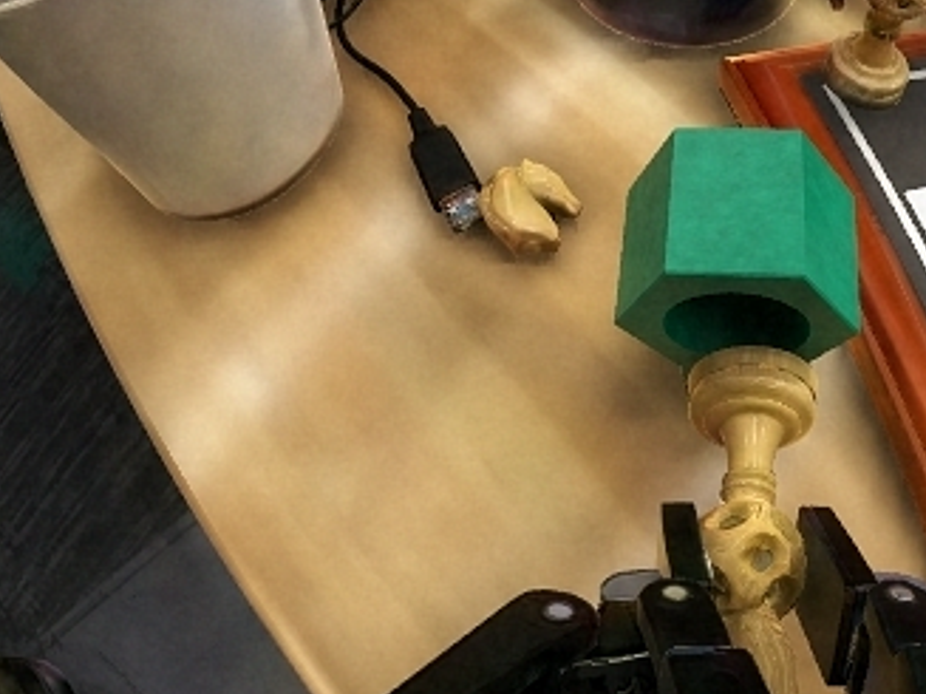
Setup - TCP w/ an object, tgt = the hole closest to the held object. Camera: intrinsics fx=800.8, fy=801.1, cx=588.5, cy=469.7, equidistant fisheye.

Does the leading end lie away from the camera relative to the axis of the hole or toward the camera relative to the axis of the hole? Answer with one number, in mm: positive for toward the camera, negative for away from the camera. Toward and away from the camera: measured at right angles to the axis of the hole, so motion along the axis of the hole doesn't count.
-22
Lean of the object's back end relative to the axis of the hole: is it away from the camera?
No
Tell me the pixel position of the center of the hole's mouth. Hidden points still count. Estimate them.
[736, 328]
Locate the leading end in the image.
[752, 385]
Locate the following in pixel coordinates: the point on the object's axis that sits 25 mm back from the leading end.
[750, 480]
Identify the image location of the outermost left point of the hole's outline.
[662, 326]
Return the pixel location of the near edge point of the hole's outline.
[736, 292]
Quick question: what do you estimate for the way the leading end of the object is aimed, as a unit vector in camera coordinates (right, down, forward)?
[0.12, -0.88, 0.46]
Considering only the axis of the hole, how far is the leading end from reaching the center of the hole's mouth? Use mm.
4 mm
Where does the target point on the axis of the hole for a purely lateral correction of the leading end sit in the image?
[735, 344]
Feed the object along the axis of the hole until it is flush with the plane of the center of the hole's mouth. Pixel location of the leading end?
[753, 370]
